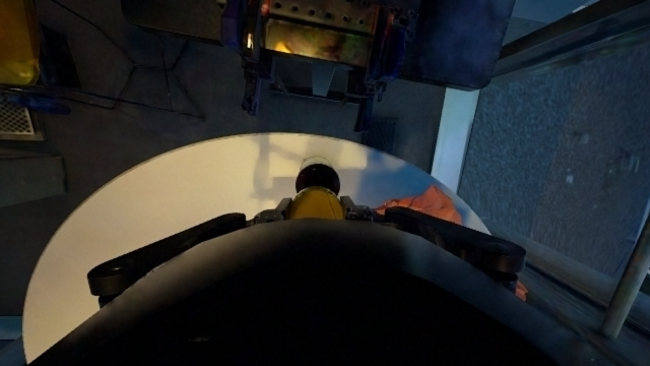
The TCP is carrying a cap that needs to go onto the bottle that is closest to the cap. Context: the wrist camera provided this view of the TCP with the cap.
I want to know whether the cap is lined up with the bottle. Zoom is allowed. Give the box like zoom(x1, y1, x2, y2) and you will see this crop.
zoom(270, 150, 380, 260)
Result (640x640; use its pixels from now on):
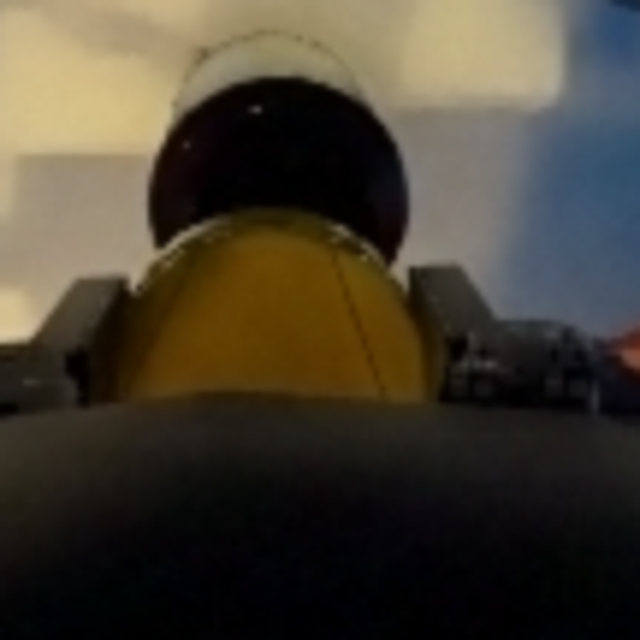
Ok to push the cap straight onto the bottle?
No. Swing the cap's rear end 5.0 degrees further from the camera, pivoting on its leading end. Shift the cap 3.8 mm to the right and 3.3 mm nearer to the camera. Then guide it straight on.
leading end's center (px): (268, 350)
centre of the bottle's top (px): (284, 248)
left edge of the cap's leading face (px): (121, 364)
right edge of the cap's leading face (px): (413, 337)
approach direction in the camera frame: [-0.06, -0.24, 0.97]
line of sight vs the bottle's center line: 17.0 degrees
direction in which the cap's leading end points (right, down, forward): [-0.06, -0.16, 0.99]
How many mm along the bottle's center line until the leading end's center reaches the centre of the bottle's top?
Hard to tell at this size: about 21 to 42 mm. A closer look would help.
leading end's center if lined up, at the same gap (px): (293, 325)
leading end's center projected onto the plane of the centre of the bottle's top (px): (263, 269)
